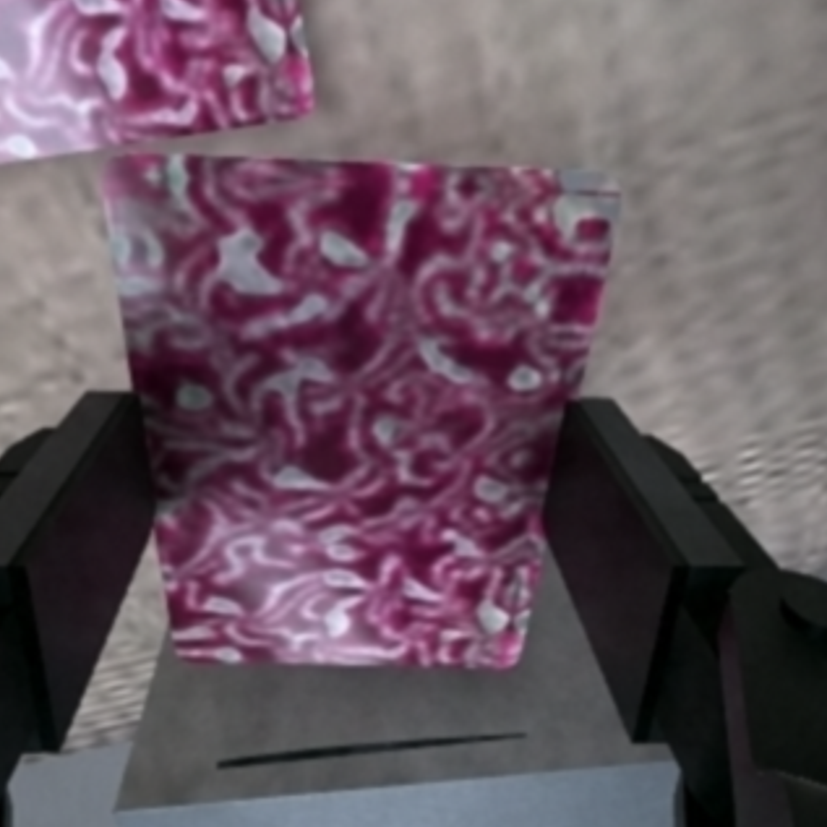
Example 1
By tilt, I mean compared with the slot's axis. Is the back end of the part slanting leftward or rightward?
It slants rightward.
